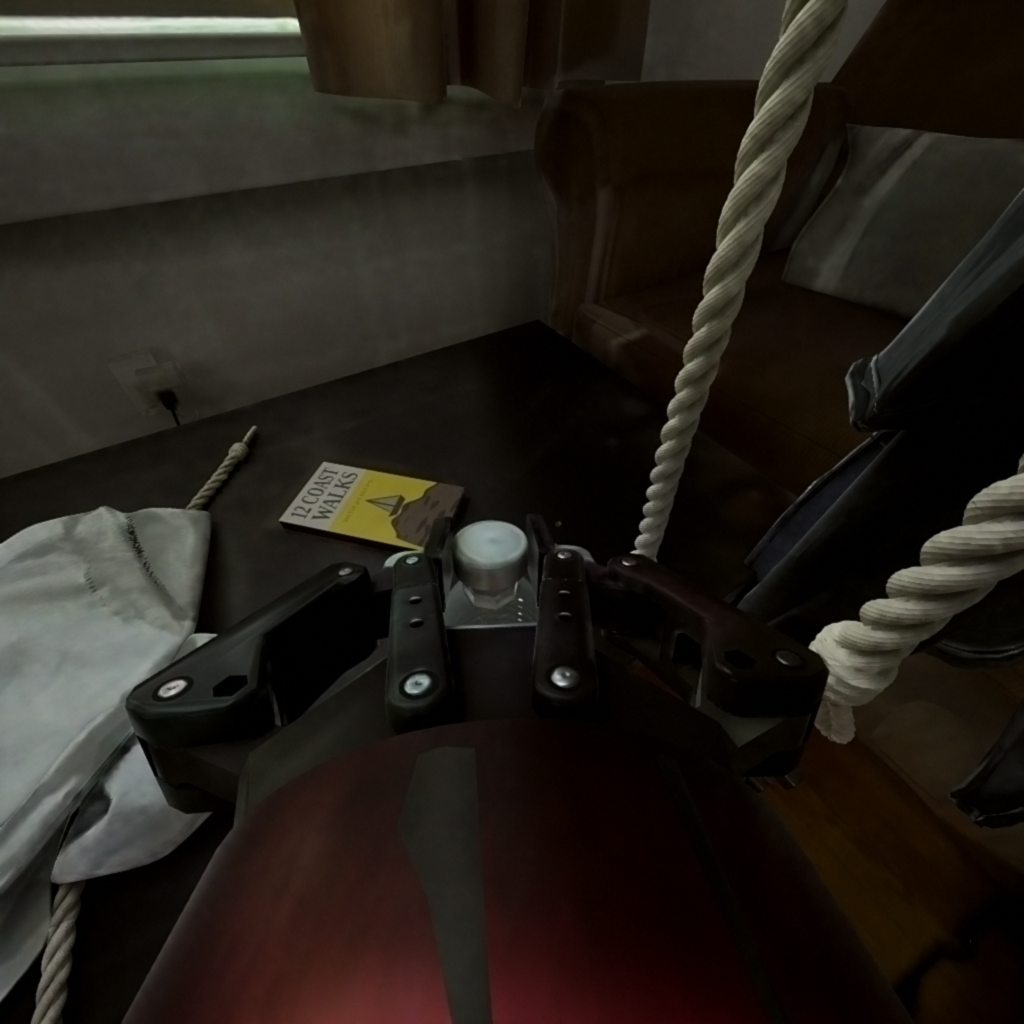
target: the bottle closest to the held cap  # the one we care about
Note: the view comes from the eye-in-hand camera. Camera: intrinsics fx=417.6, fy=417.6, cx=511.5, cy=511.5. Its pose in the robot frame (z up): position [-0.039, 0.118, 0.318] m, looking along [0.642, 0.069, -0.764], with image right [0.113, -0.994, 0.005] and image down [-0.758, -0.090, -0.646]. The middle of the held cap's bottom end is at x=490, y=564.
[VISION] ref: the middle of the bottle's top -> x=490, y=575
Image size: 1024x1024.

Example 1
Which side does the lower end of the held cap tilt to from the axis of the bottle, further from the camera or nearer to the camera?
Nearer
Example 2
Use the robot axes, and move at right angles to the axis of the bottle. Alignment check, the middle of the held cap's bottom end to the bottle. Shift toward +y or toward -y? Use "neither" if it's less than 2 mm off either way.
neither
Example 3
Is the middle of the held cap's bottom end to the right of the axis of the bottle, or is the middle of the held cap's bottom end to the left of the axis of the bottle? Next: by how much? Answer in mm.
0 mm
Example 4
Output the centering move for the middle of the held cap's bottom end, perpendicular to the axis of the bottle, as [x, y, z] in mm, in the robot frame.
[3.1, 1.0, 0.0]
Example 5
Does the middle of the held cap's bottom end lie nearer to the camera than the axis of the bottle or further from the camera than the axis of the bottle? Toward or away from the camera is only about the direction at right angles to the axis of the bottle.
Nearer
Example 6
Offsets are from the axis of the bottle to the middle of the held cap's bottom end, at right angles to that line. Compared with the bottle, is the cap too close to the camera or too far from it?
Too close
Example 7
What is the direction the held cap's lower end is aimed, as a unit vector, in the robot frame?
[-0.27, -0.04, -0.96]
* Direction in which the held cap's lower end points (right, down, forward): [0.01, 0.83, 0.56]
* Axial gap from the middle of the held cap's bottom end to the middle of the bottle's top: 13 mm
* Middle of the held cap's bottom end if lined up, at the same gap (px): x=489, y=557
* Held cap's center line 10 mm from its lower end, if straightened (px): x=489, y=549
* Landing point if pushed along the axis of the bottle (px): x=491, y=581
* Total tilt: 15.7°
